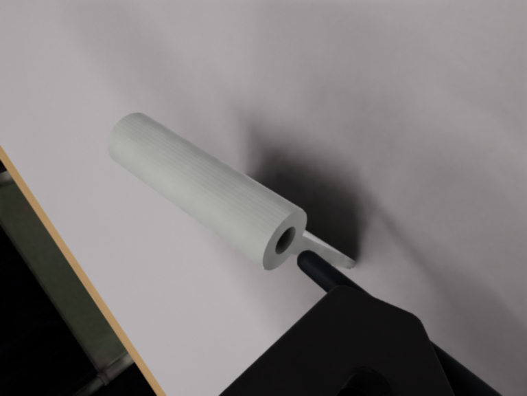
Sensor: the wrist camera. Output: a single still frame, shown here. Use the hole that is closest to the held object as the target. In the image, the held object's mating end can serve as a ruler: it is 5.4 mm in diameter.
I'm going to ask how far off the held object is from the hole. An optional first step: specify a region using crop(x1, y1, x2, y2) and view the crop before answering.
crop(230, 190, 330, 290)
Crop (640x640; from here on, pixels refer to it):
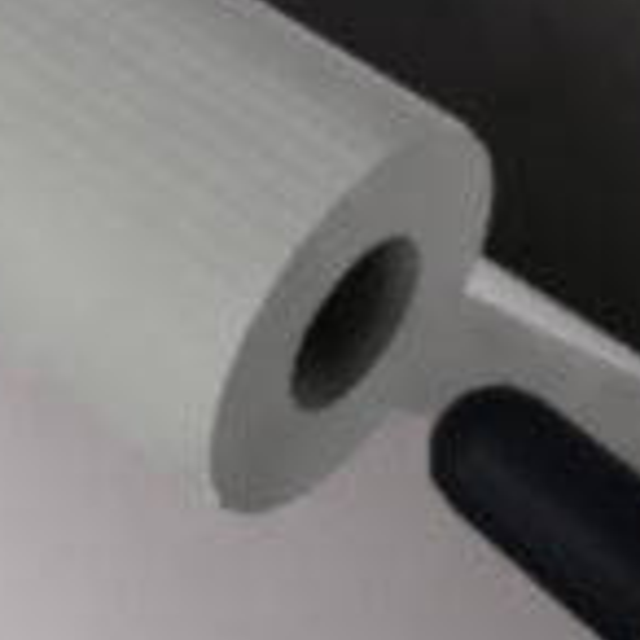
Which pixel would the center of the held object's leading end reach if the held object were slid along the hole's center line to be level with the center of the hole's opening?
[340, 342]
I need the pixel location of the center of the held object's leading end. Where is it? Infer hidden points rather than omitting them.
[448, 414]
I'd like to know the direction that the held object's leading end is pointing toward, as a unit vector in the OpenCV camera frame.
[-0.71, -0.56, 0.42]
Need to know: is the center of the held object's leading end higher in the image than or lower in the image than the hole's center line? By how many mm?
lower, 0.7 mm
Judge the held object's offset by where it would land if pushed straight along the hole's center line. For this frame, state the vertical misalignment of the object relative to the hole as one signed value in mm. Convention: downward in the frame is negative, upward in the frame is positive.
-0.7 mm
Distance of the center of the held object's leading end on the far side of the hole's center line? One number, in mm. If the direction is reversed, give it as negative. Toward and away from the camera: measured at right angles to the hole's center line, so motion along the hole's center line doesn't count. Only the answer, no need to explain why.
-0.3
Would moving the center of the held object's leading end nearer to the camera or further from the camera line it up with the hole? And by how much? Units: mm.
further, 0.3 mm
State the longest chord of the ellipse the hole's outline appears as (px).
204 px
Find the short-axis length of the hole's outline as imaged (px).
78 px
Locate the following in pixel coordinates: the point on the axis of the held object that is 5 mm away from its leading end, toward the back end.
[582, 523]
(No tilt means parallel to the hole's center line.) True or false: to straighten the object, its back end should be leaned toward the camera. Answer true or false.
true
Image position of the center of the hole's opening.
[356, 324]
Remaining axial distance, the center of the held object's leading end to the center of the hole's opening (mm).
4.0 mm
